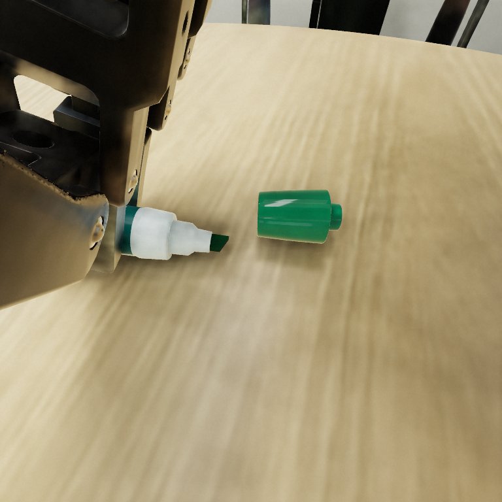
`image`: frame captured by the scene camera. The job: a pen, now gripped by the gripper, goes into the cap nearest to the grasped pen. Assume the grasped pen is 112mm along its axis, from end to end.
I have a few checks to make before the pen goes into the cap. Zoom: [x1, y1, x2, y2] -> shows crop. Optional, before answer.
[130, 150, 310, 330]
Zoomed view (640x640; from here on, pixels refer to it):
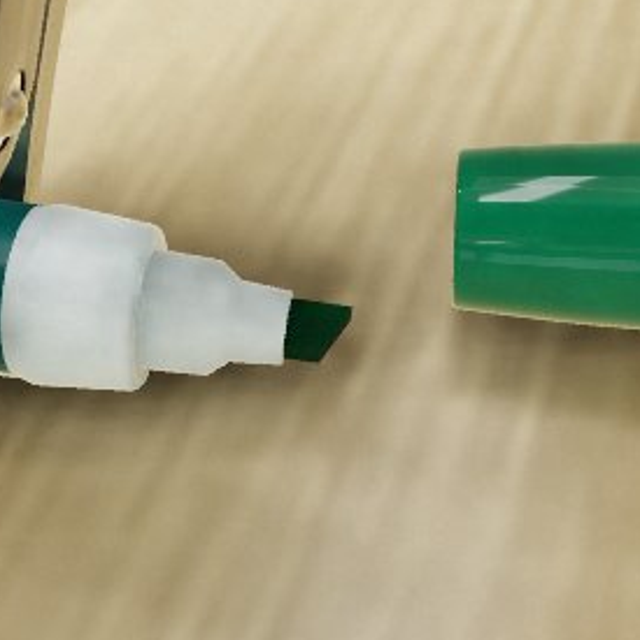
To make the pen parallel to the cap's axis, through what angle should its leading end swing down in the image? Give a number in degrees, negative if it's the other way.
-6
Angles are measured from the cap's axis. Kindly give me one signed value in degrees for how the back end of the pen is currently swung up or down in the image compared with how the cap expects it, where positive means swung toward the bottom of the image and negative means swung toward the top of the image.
-6°
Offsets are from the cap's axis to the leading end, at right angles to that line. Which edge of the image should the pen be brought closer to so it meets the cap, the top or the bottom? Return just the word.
top
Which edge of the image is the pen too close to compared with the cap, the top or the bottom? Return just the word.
bottom
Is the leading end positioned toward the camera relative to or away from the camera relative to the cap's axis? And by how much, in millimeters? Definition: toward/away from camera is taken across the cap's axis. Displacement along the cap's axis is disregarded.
Unclear from this view: probably between 6.0 mm toward and 13.0 mm away. A closer look or another angle would help.
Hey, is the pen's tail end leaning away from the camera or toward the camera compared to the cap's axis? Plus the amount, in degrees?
Toward, 6 degrees
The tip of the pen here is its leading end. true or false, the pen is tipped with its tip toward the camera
false
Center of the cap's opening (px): (454, 229)
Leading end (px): (349, 327)
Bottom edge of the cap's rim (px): (452, 298)
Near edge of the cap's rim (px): (455, 225)
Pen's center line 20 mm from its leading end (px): (142, 298)
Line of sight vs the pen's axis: 90 degrees
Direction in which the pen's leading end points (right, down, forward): [0.99, 0.14, 0.09]
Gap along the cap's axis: 9.9 mm
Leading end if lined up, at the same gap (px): (354, 225)
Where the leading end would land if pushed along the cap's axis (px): (450, 331)
